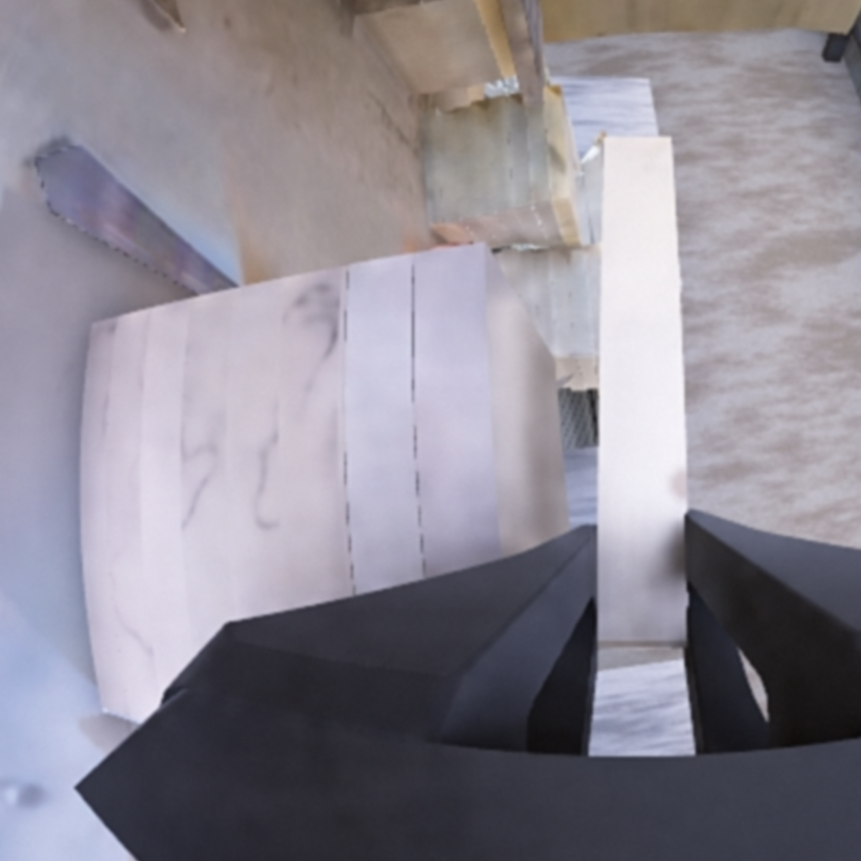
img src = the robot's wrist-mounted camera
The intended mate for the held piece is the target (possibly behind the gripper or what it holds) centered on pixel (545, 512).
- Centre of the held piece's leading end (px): (611, 432)
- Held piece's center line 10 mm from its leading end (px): (650, 432)
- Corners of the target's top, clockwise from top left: (483, 235), (556, 360), (584, 656), (534, 797)
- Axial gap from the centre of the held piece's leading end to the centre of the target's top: 19.0 mm
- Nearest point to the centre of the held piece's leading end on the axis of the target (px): (618, 506)
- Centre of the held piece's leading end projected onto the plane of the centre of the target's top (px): (538, 440)
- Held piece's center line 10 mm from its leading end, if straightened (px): (650, 428)
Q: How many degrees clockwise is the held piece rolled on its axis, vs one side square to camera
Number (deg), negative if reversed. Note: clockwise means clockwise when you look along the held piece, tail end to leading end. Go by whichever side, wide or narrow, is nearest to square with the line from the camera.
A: 14
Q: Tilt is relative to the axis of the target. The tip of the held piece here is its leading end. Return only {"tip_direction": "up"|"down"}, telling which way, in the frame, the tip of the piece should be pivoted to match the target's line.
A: {"tip_direction": "down"}
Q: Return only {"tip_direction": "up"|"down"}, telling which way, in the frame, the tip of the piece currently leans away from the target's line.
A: {"tip_direction": "up"}
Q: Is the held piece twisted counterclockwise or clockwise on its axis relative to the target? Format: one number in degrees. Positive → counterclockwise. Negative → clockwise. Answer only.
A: -8
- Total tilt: 6°
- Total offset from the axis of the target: 18.9 mm
